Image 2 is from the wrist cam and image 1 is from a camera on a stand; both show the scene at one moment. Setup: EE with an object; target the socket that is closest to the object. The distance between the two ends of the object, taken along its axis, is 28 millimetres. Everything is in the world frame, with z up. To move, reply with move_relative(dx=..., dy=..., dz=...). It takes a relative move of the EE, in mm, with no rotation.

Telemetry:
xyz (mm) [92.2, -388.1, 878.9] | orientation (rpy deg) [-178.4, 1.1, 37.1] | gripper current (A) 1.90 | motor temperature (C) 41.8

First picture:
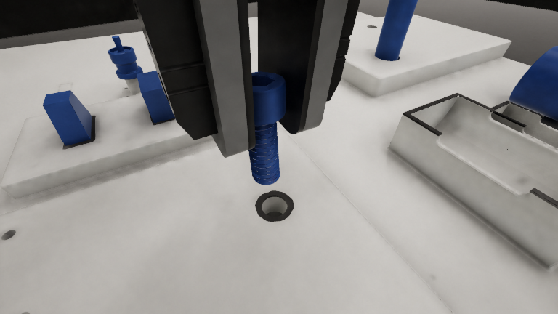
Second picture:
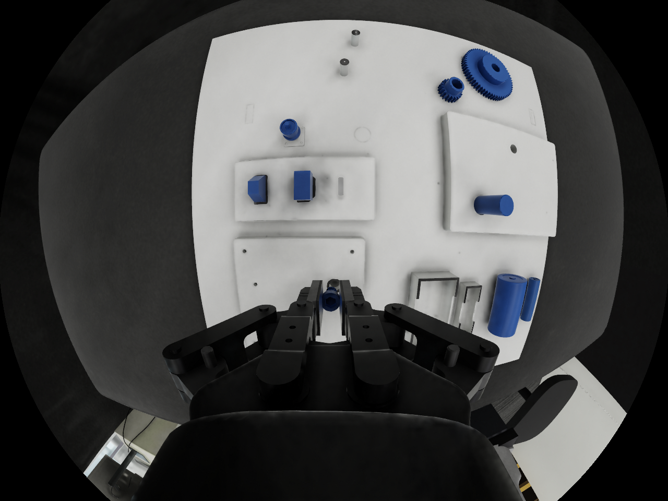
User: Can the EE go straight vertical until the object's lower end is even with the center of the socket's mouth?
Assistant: move_relative(dx=0.0, dy=0.0, dz=-15.5)

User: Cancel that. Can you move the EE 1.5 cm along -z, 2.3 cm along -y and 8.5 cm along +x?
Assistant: move_relative(dx=85.0, dy=-23.0, dz=-15.0)
